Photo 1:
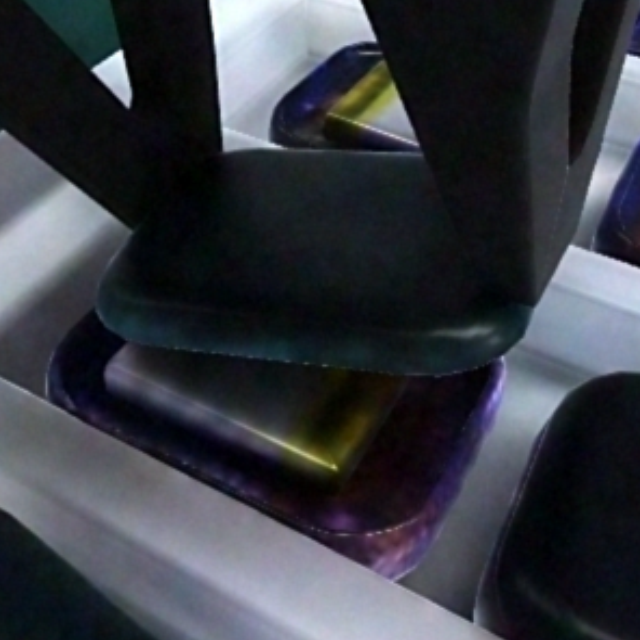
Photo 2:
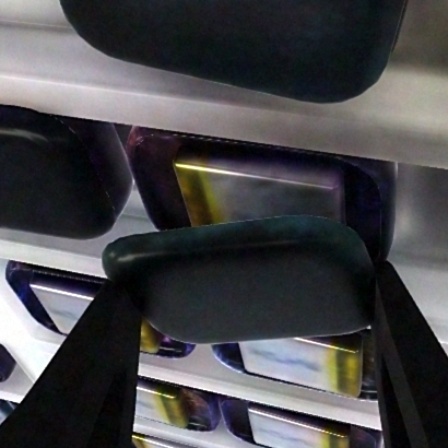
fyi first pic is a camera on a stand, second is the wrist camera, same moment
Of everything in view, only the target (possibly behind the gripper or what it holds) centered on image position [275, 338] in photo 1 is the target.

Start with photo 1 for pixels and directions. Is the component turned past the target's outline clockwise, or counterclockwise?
counterclockwise
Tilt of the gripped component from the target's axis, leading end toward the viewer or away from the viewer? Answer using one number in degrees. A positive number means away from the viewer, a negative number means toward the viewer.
-6
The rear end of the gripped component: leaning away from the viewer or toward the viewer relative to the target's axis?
Away
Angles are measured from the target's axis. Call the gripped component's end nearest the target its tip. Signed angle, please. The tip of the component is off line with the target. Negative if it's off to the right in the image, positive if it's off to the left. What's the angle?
-8°
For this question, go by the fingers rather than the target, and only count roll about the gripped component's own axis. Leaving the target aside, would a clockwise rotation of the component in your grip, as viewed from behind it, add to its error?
No
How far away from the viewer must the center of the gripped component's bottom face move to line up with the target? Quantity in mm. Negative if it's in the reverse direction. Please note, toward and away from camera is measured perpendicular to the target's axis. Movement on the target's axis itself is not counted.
-7
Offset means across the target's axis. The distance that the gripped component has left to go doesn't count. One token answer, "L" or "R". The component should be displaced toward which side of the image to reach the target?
L
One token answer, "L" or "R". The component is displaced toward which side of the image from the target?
R
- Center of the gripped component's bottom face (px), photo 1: [325, 250]
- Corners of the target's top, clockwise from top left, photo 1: [227, 233], [441, 313], [338, 475], [97, 365]
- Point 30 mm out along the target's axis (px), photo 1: [281, 95]
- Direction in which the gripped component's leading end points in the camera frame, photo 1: [0.12, 0.77, 0.62]
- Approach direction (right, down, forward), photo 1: [-0.02, 0.70, 0.71]
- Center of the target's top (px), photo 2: [259, 221]
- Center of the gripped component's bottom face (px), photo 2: [246, 281]
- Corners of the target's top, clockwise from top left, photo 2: [168, 163], [339, 186], [343, 273], [195, 248]
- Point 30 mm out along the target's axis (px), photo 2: [211, 392]
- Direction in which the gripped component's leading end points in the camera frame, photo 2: [0.06, -0.71, 0.70]
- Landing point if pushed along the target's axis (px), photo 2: [256, 245]
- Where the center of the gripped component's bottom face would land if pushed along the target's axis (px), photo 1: [321, 299]
